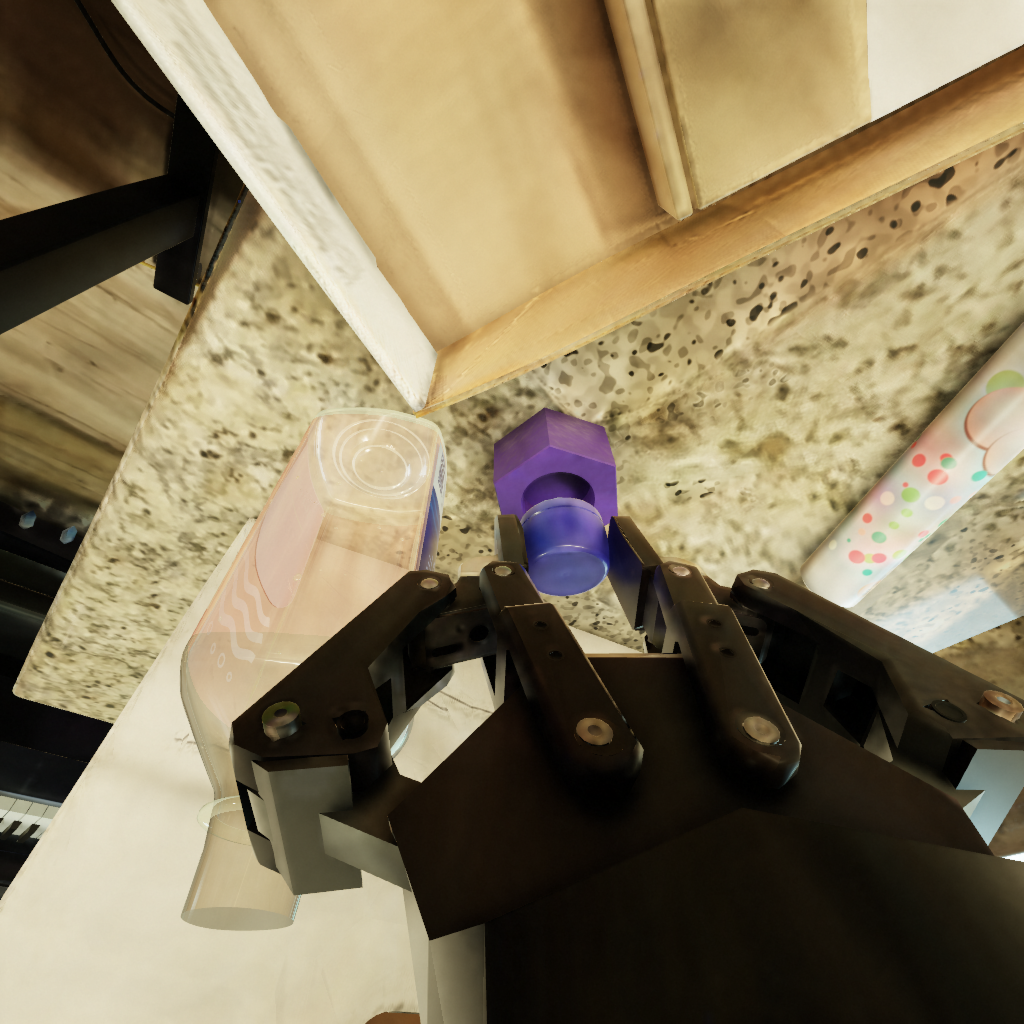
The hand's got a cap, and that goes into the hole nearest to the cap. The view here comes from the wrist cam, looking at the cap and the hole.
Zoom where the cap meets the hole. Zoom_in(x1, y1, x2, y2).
zoom_in(390, 340, 680, 630)
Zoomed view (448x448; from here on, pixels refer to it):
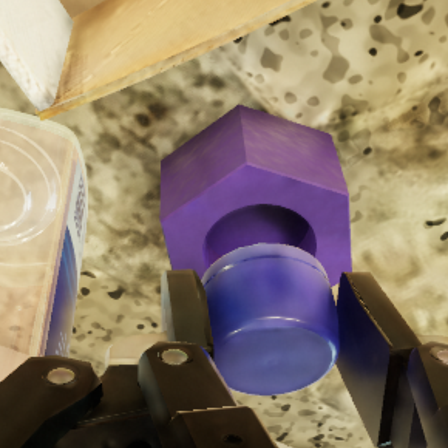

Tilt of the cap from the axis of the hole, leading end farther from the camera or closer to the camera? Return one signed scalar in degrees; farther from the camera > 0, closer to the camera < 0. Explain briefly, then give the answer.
If it were straight, the cap would be seen about 42° from end-on
It's seen about 49° from end-on
Its back end leans 49 - 42 = 7° farther from the camera, so its leading end points closer to the camera
=> -7

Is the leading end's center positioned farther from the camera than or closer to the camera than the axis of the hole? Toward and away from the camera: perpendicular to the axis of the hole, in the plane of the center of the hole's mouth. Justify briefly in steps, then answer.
Leading end at [262, 286], hole at [259, 250]
Gap along the axis ≈ 36.4 mm
Pushed straight in, it lands at [250, 195]
Its miss has a component of 55.9 px closer to the camera
Scale that way ≈ 2.85 px/mm
Offset = 55.9 / 2.85 = 19.6 mm
=> closer

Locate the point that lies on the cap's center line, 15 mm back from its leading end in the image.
[269, 337]

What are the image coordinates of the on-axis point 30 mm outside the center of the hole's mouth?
[269, 324]

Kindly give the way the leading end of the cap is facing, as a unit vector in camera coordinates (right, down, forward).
[-0.04, -0.74, 0.68]

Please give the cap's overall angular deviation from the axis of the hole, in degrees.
7
